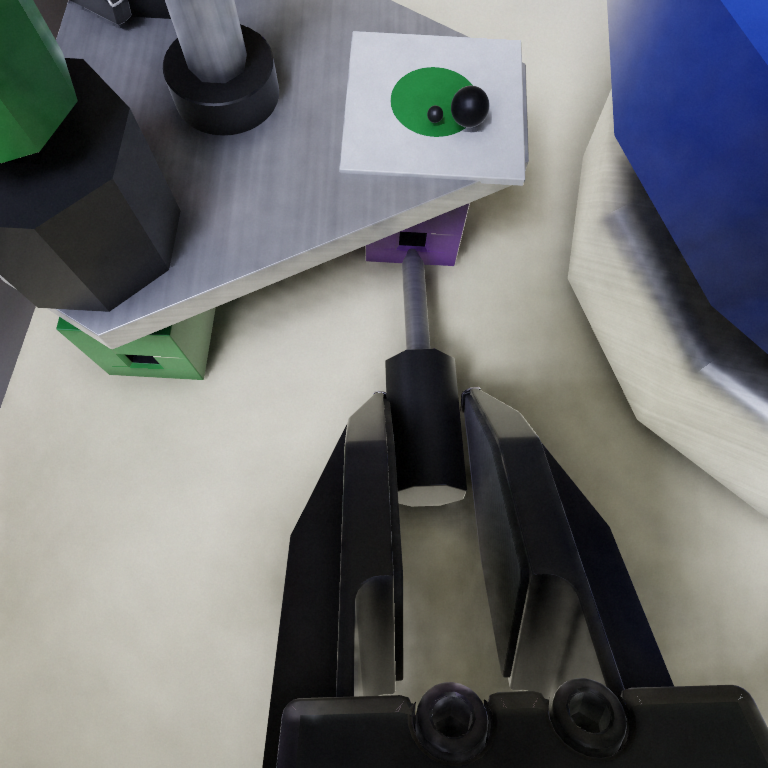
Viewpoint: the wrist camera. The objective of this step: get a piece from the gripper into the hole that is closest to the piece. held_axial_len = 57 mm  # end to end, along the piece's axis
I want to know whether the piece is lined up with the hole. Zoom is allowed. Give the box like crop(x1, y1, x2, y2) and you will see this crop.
crop(280, 220, 470, 410)
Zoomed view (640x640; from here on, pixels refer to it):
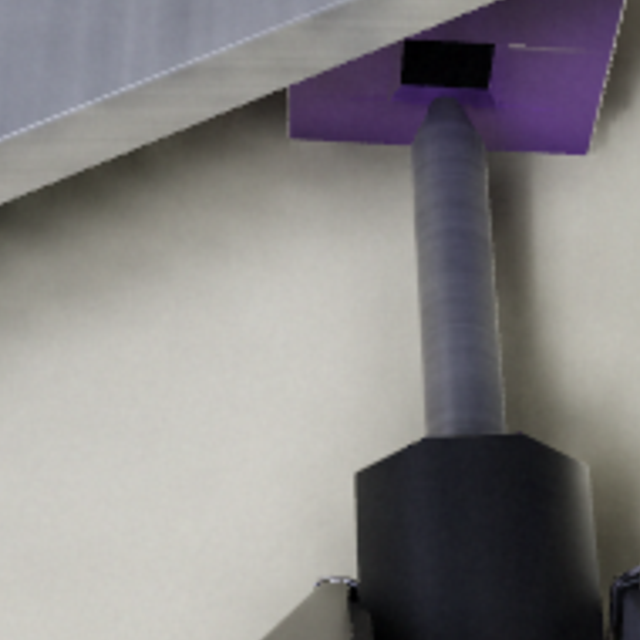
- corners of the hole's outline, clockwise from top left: (402, 42), (494, 46), (489, 97), (401, 93)
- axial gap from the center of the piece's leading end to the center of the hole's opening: 3.5 mm

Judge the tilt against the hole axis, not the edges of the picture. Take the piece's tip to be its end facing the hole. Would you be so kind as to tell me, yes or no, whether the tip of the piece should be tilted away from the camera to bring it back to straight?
No

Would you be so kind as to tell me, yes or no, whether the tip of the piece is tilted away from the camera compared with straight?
Yes
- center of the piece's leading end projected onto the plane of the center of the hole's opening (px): (446, 57)
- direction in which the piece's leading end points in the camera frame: [-0.03, -0.90, 0.44]

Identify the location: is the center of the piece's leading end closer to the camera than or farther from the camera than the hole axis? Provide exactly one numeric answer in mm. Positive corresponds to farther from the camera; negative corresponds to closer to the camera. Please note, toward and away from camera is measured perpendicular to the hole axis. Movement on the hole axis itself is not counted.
-1.6

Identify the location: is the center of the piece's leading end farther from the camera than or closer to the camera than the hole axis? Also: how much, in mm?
closer, 1.6 mm
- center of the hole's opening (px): (446, 70)
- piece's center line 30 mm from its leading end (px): (469, 498)
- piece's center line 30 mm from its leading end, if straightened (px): (422, 518)
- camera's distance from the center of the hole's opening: 14.5 cm
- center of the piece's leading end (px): (444, 102)
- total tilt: 8 degrees
